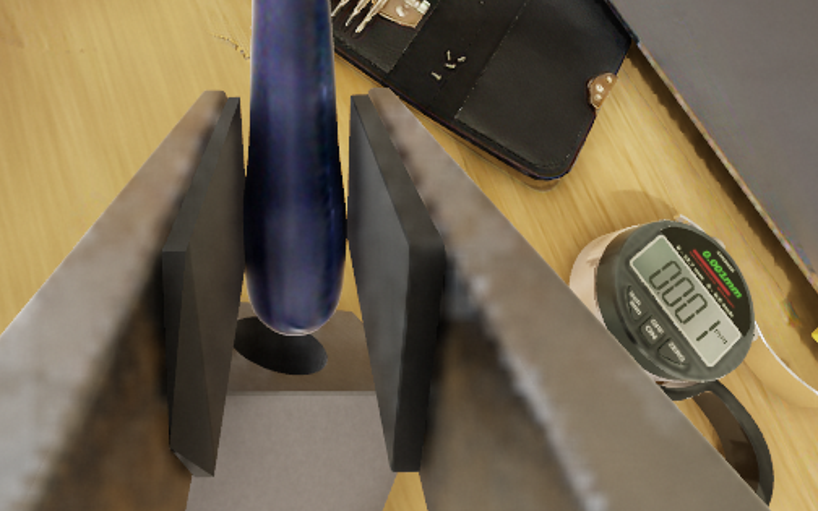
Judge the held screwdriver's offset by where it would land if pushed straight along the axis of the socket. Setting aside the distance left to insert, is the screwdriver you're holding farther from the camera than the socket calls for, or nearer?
Nearer
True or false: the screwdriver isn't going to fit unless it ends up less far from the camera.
False
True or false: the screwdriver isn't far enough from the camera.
True
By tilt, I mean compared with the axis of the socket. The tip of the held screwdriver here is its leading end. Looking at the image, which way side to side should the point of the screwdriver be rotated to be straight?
Left
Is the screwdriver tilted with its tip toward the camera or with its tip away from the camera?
It's tilted 6° with its tip away from the camera.
